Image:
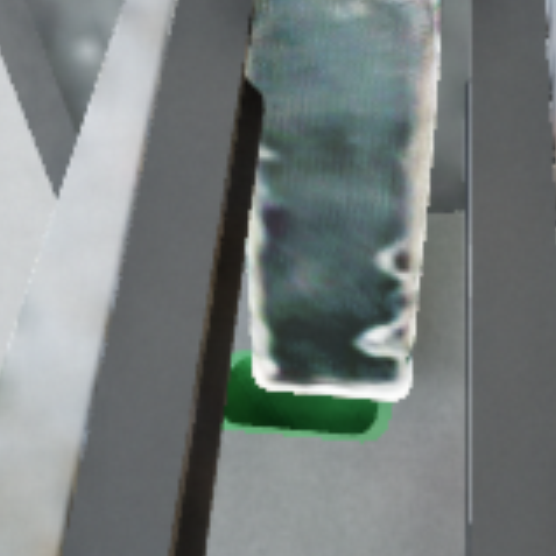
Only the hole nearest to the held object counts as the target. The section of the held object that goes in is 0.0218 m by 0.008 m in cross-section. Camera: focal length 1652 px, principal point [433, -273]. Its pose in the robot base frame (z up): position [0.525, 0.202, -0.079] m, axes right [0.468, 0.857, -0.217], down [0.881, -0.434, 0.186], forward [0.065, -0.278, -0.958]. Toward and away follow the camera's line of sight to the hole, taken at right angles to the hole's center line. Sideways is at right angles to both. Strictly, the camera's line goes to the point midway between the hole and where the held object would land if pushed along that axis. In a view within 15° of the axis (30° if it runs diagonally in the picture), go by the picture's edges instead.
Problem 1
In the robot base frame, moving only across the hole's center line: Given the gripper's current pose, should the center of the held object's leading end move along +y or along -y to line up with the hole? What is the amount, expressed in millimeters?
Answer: -y, 7 mm
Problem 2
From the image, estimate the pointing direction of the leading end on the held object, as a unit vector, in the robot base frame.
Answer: [0.67, -0.54, -0.51]
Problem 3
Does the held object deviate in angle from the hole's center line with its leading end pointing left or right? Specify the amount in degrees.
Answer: left, 12.6 deg
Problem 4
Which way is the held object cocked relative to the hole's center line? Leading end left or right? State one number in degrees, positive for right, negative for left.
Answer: -12.6
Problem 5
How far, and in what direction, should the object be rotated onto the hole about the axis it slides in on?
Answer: 6.3 degrees clockwise
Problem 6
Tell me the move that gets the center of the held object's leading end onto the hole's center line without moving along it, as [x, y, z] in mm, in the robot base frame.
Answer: [-4.3, -7.4, -1.7]
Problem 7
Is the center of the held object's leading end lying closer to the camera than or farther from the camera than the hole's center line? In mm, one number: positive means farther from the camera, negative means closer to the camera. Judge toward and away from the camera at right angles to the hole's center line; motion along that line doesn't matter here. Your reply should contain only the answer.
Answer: -7
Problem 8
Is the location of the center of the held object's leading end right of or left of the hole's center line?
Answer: right
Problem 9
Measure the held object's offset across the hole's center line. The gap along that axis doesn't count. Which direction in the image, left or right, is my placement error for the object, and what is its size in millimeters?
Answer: Right, 5 mm
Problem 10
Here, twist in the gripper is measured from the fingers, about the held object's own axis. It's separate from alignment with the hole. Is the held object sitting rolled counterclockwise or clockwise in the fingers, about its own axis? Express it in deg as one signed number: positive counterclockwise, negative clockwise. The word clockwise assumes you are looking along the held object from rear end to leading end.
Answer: -2.7
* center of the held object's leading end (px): [334, 373]
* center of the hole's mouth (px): [301, 395]
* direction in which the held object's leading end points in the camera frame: [-0.04, 0.73, 0.68]
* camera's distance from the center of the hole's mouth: 26.0 cm
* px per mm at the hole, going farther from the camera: 6.3
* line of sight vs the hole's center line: 28.9 deg
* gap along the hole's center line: 12 mm
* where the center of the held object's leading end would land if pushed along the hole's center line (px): [355, 411]
